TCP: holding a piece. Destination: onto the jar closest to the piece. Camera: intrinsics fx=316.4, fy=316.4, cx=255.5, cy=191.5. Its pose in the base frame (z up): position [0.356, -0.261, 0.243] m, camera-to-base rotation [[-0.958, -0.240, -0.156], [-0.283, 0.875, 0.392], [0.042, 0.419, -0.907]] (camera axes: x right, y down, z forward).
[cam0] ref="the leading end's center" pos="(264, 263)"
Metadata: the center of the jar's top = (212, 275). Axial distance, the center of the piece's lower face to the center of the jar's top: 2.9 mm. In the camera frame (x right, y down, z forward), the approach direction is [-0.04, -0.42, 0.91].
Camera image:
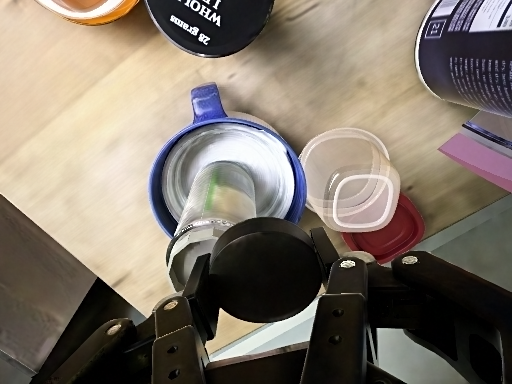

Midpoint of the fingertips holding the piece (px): (263, 255)
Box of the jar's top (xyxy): [166, 236, 257, 308]
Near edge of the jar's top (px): (211, 236)
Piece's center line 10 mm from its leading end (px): (265, 277)
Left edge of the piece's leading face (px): (209, 263)
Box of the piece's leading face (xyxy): [210, 216, 317, 305]
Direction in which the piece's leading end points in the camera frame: [-0.04, -0.41, 0.91]
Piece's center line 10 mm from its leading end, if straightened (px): (265, 278)
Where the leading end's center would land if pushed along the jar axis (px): (263, 260)

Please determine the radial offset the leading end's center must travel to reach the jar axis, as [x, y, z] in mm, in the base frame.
[21.6, 14.8, 0.0]

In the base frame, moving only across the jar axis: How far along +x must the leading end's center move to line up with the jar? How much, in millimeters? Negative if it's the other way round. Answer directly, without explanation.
21.6

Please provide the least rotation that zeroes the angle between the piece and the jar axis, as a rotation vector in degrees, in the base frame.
[-1, 0, 0]

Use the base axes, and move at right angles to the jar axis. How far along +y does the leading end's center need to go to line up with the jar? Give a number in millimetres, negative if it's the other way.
14.8

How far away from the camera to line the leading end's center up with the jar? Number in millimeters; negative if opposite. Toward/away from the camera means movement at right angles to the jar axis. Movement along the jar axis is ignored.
9.0

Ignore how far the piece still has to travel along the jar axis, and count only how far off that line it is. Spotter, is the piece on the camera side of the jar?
Yes

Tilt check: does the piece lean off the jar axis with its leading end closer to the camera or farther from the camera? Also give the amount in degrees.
Farther, 1 degree

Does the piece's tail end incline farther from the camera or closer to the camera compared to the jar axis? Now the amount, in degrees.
Closer, 1 degree

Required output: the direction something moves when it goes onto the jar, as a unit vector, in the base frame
[0.00, 0.00, -1.00]
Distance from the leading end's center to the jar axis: 26.1 mm
